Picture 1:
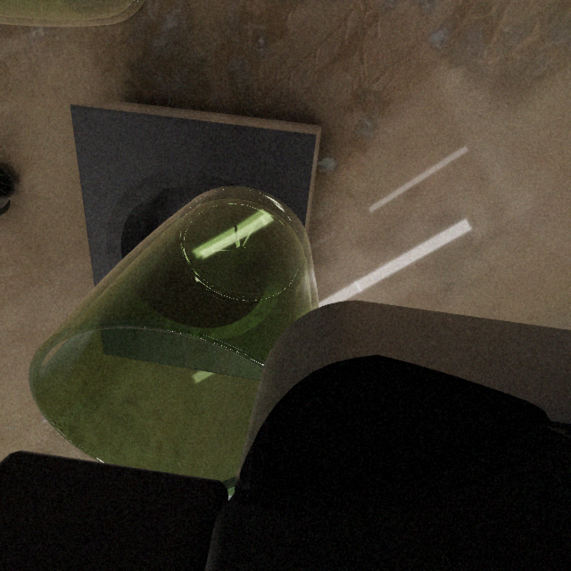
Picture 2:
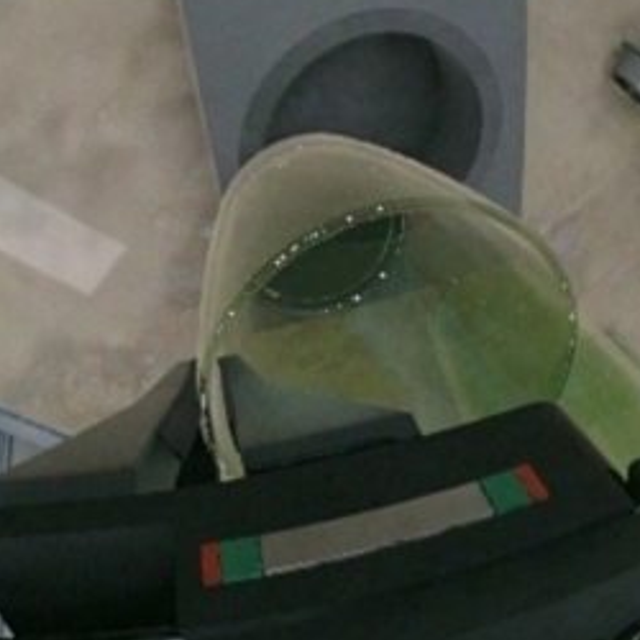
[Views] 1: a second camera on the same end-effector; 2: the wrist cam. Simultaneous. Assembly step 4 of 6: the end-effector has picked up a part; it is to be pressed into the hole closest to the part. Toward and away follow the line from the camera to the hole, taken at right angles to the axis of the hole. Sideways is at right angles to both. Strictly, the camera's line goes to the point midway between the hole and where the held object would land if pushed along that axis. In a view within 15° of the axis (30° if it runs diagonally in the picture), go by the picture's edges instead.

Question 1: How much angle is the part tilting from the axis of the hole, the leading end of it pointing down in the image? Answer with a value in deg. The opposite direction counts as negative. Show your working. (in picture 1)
Leading end at [243, 248]
50 mm back along its center line: [214, 324]
If it were straight, that would be at [210, 299]
The difference has a component of 26.1 px down in the image
At about 2.46 px/mm, that's 26.1 / 2.46 = 10.6 mm
Its back end leans asin(10.6 / 50) = 12° that way, so its leading end points up in the image
Answer: -12
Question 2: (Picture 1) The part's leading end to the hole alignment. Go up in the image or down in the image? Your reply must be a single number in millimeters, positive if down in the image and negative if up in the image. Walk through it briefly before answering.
Leading end at [243, 248], hole at [193, 263]
Gap along the axis ≈ 11.7 mm
Pushed straight in, it lands at [249, 239]
Its miss has a component of 26.8 px up in the image
Scale that way ≈ 1.89 px/mm
Offset = 26.8 / 1.89 = 14.2 mm
Answer: 14.2
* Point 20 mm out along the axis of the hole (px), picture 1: [179, 280]
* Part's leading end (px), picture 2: [312, 226]
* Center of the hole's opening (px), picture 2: [378, 144]
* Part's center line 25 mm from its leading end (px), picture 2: [331, 258]
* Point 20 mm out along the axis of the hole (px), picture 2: [400, 173]
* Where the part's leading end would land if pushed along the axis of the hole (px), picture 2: [303, 207]
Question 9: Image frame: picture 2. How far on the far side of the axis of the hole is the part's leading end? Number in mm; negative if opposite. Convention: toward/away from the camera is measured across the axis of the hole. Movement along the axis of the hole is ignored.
6.0
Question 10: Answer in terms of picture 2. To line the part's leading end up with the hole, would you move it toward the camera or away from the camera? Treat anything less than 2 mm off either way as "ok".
Toward
